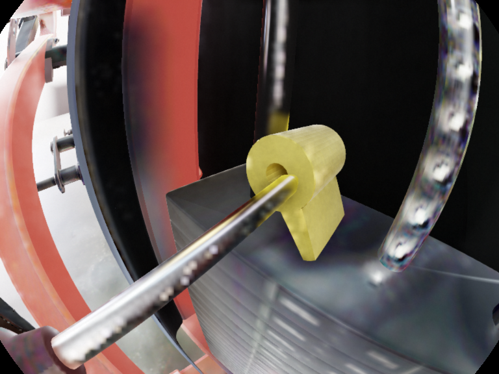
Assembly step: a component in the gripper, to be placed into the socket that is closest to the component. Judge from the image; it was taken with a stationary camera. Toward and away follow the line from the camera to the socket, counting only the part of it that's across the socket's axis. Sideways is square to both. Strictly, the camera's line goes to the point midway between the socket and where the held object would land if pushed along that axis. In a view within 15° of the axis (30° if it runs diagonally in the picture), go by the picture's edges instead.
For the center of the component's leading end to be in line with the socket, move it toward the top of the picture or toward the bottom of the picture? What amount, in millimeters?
4.7 mm up
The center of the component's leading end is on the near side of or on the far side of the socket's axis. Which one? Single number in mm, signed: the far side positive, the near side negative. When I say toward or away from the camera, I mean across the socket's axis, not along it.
-7.2
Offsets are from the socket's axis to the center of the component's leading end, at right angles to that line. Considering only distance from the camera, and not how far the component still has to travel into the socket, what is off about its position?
It is too close to the camera
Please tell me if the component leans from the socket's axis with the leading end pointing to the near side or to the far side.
near side
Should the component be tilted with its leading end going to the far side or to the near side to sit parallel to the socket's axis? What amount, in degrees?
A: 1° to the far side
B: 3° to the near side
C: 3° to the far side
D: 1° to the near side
C
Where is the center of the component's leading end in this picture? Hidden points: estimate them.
[293, 179]
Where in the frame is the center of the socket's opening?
[276, 175]
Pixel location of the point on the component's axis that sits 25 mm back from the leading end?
[254, 212]
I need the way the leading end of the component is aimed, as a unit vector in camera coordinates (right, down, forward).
[0.62, -0.42, 0.66]
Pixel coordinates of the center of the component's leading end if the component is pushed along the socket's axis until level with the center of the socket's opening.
[295, 178]
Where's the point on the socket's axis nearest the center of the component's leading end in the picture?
[275, 176]
